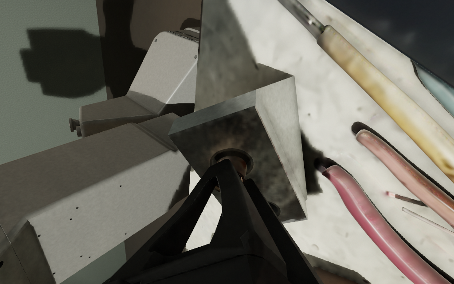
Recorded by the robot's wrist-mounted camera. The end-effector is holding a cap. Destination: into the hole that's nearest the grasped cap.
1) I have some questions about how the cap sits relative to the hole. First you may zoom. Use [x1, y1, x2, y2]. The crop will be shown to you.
[180, 110, 280, 210]
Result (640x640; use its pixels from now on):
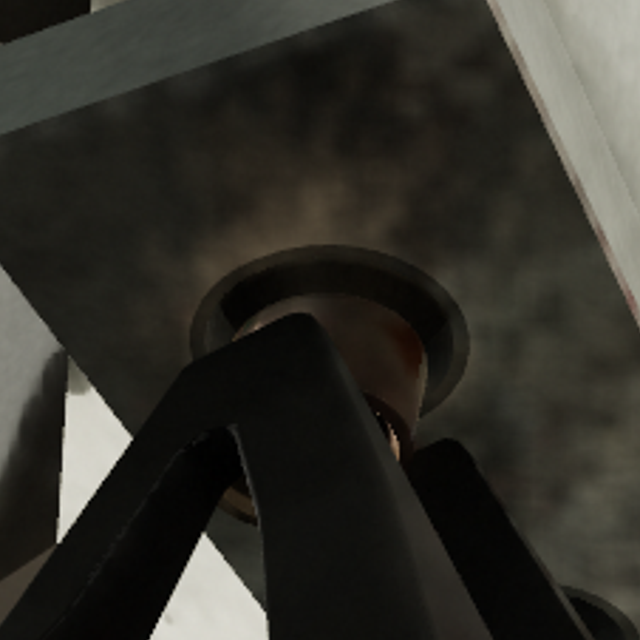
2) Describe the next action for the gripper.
Shift the cap 1.6 mm towards the camera. Then guide it straight in.
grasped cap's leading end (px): x=326, y=362
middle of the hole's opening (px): x=328, y=347
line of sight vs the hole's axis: 46 degrees
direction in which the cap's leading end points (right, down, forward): [0.09, -0.64, 0.76]
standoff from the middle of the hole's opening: 0.6 mm
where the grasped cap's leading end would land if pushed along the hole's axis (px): x=326, y=358
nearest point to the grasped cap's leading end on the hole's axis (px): x=327, y=351
